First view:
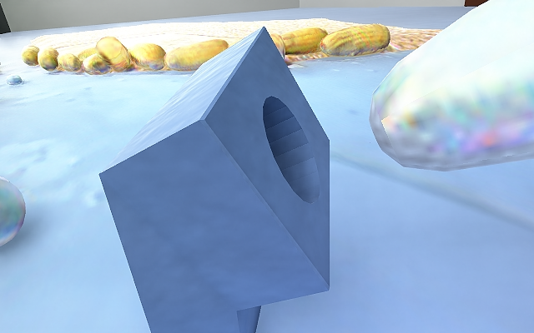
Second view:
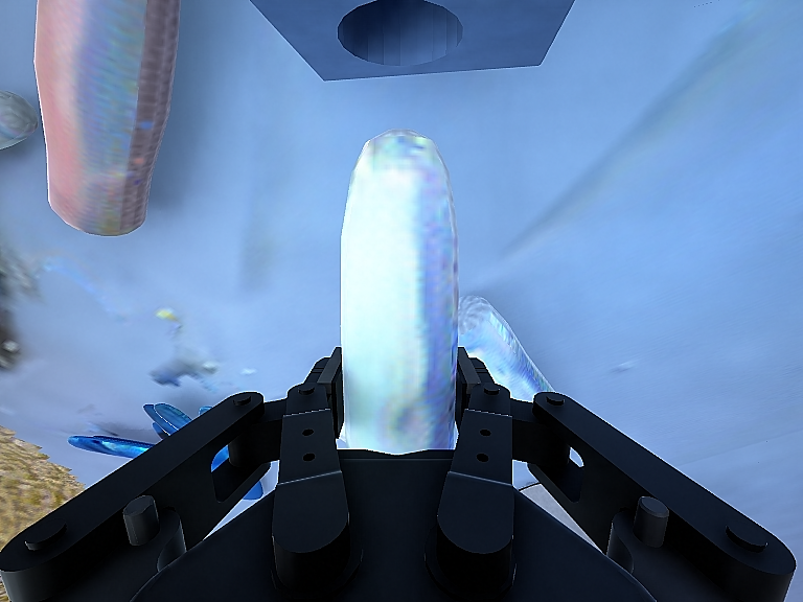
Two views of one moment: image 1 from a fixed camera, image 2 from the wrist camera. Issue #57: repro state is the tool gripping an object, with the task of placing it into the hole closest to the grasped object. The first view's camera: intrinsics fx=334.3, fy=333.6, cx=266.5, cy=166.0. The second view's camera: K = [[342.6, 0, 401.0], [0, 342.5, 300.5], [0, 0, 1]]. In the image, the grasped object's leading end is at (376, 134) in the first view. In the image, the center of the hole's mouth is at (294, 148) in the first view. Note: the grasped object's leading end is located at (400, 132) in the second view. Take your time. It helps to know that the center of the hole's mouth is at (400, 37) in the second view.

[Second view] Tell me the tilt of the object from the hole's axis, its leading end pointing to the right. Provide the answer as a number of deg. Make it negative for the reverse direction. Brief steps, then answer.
Leading end at (400, 132)
50 mm back along its center line: (401, 275)
If it were straight, that would be at (401, 275)
The difference has a component of 0.6 px to the left
At about 2.63 px/mm, that's 0.6 / 2.63 = 0.2 mm
Its tail end leans asin(0.2 / 50) = 0° that way
=> 0
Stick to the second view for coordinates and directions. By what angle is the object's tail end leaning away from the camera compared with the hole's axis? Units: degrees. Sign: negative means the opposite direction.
-1
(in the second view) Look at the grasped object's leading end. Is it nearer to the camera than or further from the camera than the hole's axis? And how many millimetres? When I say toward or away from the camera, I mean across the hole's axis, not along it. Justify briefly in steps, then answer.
The second view: leading end at (400, 132), hole at (400, 37)
The first view: leading end at (376, 134), hole at (294, 148)
Let g be the gap along the axis, d the offset away from the second view's camera, and s the offset to the right in the second view
s ≈ 0.0 mm
In the second view it looks 26.3 mm out along the axis: 0.91 g + 0.42 d = 26.3
In the first view it looks 6.1 mm across the axis (down is positive): 0.95 d - 0.31 s = 6.1
Solving: g = 25.9 mm, d = 6.4 mm
=> Further, 6.4 mm
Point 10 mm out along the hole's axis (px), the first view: (320, 137)
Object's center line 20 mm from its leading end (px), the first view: (443, 107)
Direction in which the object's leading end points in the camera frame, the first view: [-0.83, 0.36, 0.42]
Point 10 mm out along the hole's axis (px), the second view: (400, 73)
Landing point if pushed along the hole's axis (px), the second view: (400, 48)
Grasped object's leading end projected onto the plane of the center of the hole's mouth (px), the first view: (302, 164)
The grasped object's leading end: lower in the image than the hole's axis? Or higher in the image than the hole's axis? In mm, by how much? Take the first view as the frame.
Lower, 6.0 mm
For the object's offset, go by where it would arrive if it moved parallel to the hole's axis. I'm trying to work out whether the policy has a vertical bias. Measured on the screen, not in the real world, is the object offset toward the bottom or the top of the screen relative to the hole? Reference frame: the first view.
Bottom
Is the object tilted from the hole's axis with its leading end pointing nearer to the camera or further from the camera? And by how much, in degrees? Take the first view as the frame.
0°
